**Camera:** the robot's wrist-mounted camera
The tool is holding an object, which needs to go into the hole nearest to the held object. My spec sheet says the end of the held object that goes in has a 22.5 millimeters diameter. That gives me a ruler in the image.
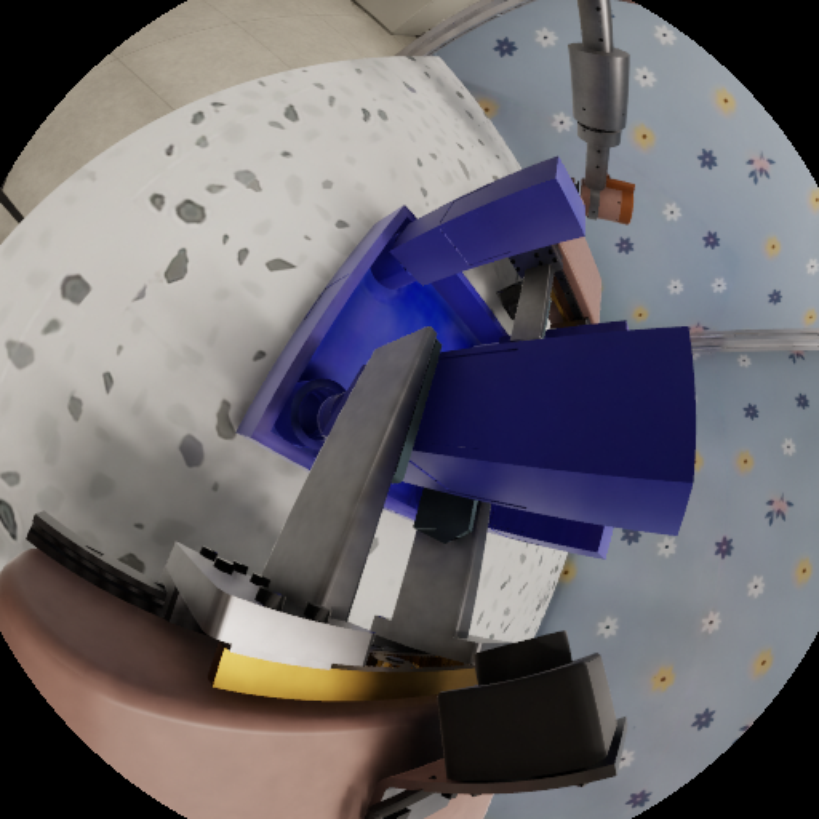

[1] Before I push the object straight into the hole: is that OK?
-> Not yet. Shift the object 1.7 mm toward the top of the picture and 2.5 mm toward the viewer. Then guide it straight in.
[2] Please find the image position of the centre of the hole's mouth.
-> (323, 414)
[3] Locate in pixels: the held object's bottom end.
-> (337, 418)
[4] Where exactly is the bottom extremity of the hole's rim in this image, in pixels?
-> (322, 442)
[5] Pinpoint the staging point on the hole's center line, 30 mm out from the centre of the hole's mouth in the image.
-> (360, 415)
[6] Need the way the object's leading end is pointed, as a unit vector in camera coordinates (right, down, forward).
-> [-0.67, -0.01, 0.74]
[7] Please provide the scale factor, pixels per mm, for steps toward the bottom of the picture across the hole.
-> 2.2
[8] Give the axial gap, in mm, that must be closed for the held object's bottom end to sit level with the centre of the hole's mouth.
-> 8.2 mm
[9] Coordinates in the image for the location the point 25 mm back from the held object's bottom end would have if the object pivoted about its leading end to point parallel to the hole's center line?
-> (370, 420)
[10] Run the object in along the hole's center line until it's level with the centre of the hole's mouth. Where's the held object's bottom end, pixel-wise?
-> (328, 418)
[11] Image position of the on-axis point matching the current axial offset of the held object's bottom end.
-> (332, 414)
